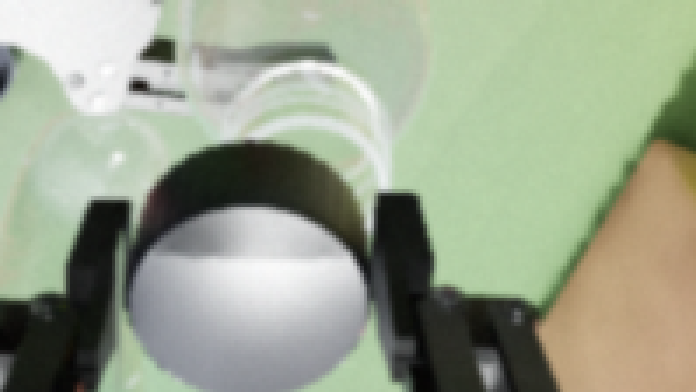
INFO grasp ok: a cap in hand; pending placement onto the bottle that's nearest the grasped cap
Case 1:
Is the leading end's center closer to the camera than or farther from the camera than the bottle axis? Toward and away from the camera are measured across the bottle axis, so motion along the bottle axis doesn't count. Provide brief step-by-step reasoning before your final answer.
Leading end at (252, 238), bottle at (306, 192)
Gap along the axis ≈ 23.9 mm
Pushed straight on, it lands at (256, 165)
Its miss has a component of 26.5 px closer to the camera
Scale that way ≈ 4.37 px/mm
Offset = 26.5 / 4.37 = 6.1 mm
=> Closer

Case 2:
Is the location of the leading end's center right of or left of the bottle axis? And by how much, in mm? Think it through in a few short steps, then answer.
Leading end at (252, 238), bottle at (306, 192)
Gap along the axis ≈ 23.9 mm
Pushed straight on, it lands at (256, 165)
Its miss has a component of 50.5 px left
Scale that way ≈ 5.09 px/mm
Offset = 50.5 / 5.09 = 9.9 mm
=> 9.9 mm left

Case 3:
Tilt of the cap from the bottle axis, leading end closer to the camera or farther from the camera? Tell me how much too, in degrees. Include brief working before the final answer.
Leading end at (252, 238)
10 mm back along its center line: (250, 275)
If it were straight, that would be at (250, 274)
The difference has a component of 0.6 px farther from the camera
At about 4.95 px/mm, that's 0.6 / 4.95 = 0.1 mm
Its rear end leans asin(0.1 / 10) = 1° that way, so its leading end points closer to the camera
=> 1° closer
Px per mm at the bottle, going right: 5.1
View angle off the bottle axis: 33°
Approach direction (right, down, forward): [-0.02, -0.36, 0.93]
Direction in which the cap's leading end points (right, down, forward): [-0.03, -0.37, 0.93]
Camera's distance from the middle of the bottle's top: 22.7 cm
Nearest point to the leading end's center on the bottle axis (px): (307, 268)
